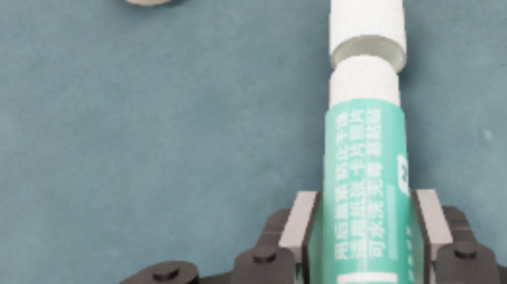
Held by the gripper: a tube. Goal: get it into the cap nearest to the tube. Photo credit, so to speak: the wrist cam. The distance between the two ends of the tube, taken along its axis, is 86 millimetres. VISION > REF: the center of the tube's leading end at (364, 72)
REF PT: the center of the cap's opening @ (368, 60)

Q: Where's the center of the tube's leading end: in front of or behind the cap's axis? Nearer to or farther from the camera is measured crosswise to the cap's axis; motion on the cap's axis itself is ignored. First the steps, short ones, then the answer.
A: Leading end at (364, 72), cap at (368, 60)
Gap along the axis ≈ 6.6 mm
Pushed straight in, it lands at (363, 56)
Its miss has a component of 3.8 px toward the viewer
Scale that way ≈ 1.93 px/mm
Offset = 3.8 / 1.93 = 2.0 mm
Answer: in front
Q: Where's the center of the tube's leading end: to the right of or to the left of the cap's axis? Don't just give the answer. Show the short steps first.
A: Leading end at (364, 72), cap at (368, 60)
Gap along the axis ≈ 6.6 mm
Pushed straight in, it lands at (363, 56)
Its miss has a component of 4.7 px to the left
Scale that way ≈ 3.06 px/mm
Offset = 4.7 / 3.06 = 1.5 mm
Answer: left
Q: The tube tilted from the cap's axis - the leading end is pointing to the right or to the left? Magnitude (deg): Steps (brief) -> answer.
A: Leading end at (364, 72)
50 mm back along its center line: (367, 221)
If it were straight, that would be at (368, 218)
The difference has a component of 1.8 px to the left
At about 3.64 px/mm, that's 1.8 / 3.64 = 0.5 mm
Its back end leans asin(0.5 / 50) = 1° that way, so its leading end points to the right
Answer: right, 1°
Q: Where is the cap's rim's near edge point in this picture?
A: (368, 37)
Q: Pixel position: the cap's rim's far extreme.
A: (369, 79)
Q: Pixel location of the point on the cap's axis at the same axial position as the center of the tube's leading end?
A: (369, 76)
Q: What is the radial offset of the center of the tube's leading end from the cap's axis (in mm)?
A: 2.5 mm
